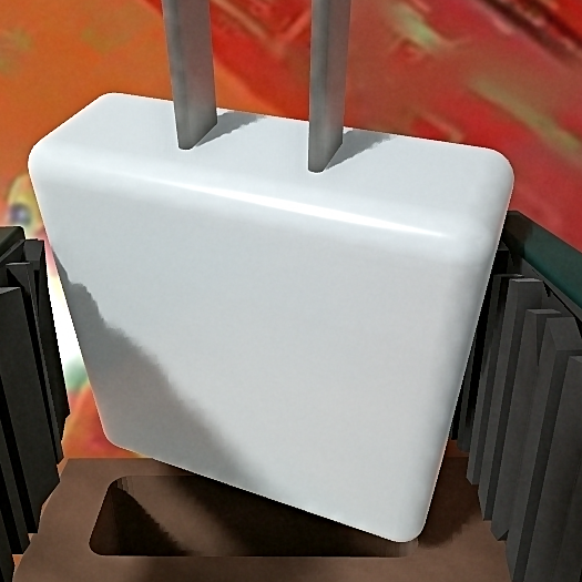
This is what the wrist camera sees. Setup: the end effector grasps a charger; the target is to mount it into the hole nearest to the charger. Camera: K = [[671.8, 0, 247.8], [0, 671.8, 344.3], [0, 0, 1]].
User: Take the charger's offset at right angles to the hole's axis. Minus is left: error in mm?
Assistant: 2.5 mm
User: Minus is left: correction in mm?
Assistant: -2.5 mm
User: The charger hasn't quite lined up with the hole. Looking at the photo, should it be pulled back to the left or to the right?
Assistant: It should be pulled back to the left.
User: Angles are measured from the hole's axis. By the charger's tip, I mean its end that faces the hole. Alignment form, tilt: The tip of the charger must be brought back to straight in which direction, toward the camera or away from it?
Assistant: The tip must be brought back 16° toward the camera.
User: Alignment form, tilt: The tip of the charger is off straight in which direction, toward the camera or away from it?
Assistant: The tip is off straight by 16° away from the camera.
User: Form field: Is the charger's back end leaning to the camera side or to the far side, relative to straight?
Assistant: The back end leans 16° to the camera side.
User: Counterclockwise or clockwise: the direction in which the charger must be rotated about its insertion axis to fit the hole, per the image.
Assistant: counterclockwise
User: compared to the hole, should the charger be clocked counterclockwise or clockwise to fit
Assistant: counterclockwise
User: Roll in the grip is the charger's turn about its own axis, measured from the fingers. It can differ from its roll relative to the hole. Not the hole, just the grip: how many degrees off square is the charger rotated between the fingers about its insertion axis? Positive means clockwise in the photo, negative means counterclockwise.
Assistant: 24°
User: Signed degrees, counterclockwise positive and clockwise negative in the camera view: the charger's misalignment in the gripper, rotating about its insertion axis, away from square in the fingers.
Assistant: -24°
